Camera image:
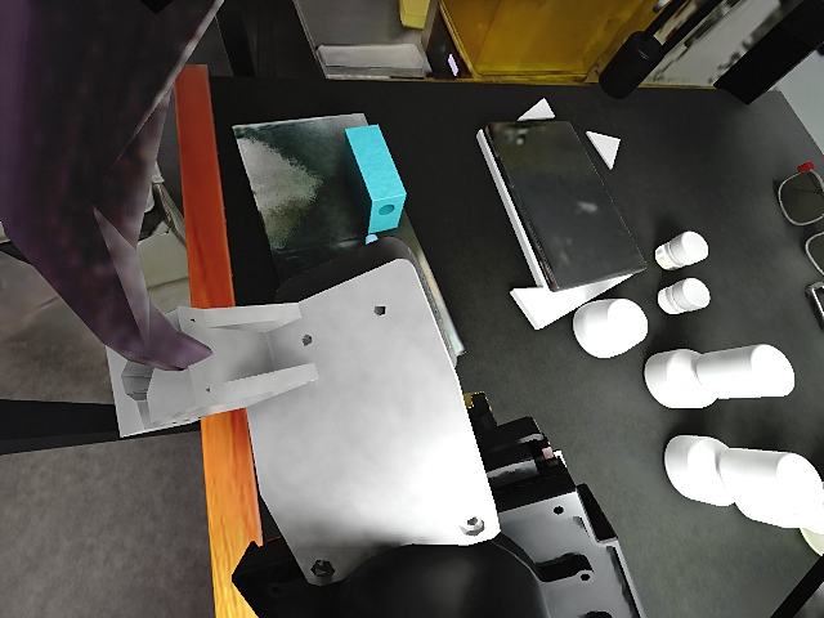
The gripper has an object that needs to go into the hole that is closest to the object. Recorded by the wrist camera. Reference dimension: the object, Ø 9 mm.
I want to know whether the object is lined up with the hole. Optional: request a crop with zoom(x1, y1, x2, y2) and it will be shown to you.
zoom(280, 160, 410, 290)
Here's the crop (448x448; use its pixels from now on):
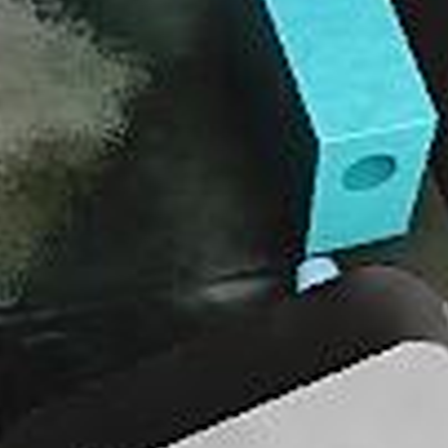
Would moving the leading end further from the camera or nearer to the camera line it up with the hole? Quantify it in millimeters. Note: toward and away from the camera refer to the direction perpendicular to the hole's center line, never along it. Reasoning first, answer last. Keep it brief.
Leading end at [313, 267], hole at [368, 172]
Gap along the axis ≈ 9.2 mm
Pushed straight in, it lands at [297, 224]
Its miss has a component of 22.6 px further from the camera
Scale that way ≈ 2.84 px/mm
Offset = 22.6 / 2.84 = 8.0 mm
Answer: 8.0 mm nearer
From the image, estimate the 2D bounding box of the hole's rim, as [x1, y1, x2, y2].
[340, 154, 397, 190]
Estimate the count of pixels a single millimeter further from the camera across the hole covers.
3.0
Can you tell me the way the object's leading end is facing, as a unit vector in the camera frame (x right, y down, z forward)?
[-0.35, -0.92, 0.19]
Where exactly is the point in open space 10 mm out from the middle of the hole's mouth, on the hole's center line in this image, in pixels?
[387, 221]
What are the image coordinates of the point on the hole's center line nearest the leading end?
[386, 217]
